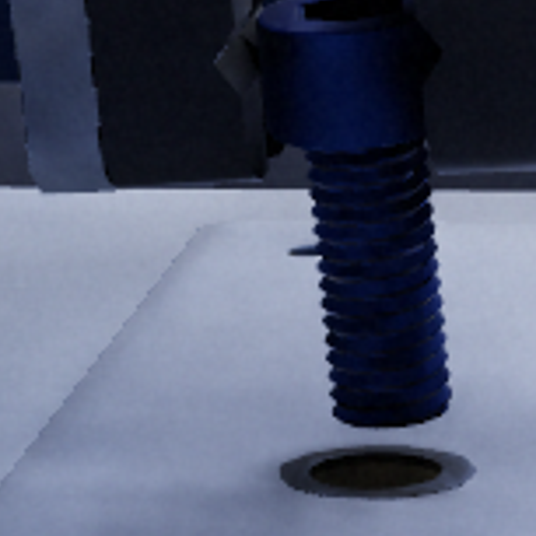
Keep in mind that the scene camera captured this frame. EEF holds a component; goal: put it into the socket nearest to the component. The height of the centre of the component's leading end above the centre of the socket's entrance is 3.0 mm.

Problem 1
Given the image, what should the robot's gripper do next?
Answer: Tilt the component's top 4 degrees right and 4 degrees to the far side, pivoting on its lower end. Shift the component 0.0012 m left and 0.0039 m to the near side. Then push it straight in.
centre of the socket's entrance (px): (375, 471)
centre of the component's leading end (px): (392, 410)
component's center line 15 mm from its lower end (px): (370, 196)
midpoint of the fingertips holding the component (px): (363, 178)
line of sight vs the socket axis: 74 degrees
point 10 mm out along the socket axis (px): (372, 324)
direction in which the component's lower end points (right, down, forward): [0.12, 0.94, 0.33]
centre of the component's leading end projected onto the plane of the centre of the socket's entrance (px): (393, 454)
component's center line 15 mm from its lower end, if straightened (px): (387, 190)
